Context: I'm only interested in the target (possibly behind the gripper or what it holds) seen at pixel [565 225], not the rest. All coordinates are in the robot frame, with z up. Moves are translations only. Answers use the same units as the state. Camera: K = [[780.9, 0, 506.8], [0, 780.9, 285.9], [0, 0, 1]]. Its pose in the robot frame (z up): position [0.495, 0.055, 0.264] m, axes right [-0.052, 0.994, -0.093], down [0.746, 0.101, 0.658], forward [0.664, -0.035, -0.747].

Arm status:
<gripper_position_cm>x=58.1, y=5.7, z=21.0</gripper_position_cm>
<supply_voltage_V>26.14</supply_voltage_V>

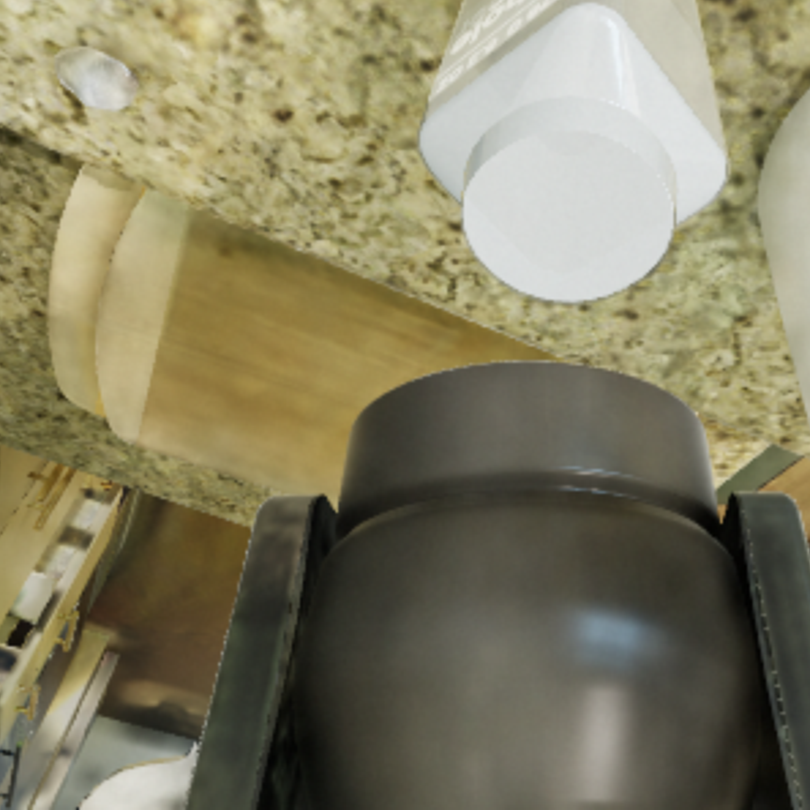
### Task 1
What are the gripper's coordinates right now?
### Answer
x=58.1, y=5.7, z=21.0
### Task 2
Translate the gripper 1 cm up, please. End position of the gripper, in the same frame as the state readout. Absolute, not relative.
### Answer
x=58.1, y=5.7, z=22.0
